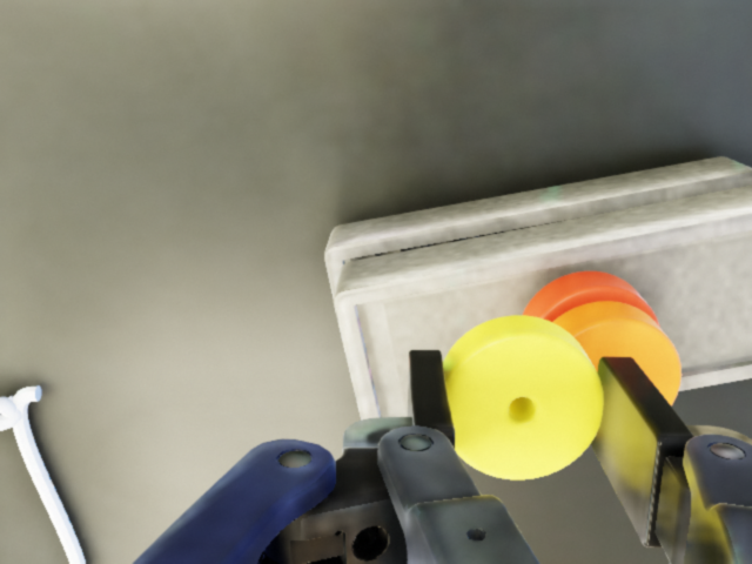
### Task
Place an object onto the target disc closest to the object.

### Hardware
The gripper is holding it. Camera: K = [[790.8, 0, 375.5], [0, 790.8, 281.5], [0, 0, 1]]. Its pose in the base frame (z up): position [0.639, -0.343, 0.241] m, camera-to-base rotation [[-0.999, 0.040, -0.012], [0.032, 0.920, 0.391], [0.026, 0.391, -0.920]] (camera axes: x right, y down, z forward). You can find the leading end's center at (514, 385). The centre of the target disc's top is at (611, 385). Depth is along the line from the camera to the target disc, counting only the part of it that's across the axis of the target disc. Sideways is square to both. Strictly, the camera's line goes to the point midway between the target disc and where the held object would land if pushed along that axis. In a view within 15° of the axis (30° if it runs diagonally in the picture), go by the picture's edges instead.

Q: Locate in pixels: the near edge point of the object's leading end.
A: (481, 321)

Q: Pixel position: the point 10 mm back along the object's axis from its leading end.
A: (521, 407)

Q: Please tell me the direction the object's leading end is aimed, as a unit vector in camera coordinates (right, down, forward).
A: [0.01, -0.31, 0.95]

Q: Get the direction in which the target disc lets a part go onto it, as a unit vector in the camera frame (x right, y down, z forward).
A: [-0.03, -0.39, 0.92]

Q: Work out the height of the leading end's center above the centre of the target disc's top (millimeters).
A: 10 mm

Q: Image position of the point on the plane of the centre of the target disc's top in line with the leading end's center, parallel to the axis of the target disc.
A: (506, 364)

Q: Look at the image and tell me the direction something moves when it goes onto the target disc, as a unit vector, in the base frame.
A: [0.00, 0.00, -1.00]

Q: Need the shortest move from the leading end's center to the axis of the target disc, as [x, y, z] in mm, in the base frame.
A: [-24.9, 6.8, 0.0]

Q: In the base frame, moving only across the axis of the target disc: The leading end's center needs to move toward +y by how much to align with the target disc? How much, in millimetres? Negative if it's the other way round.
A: 7

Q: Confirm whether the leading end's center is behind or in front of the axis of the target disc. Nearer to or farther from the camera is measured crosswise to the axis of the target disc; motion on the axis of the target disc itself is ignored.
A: In front

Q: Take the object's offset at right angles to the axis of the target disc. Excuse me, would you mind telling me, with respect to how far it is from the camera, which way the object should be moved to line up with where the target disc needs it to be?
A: Farther from the camera

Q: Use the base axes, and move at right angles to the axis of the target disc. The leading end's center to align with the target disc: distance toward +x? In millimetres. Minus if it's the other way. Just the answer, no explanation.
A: -25

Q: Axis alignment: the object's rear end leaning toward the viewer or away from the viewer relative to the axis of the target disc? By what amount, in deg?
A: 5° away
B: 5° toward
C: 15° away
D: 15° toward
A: B

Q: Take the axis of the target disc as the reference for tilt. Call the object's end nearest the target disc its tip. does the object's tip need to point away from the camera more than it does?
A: no
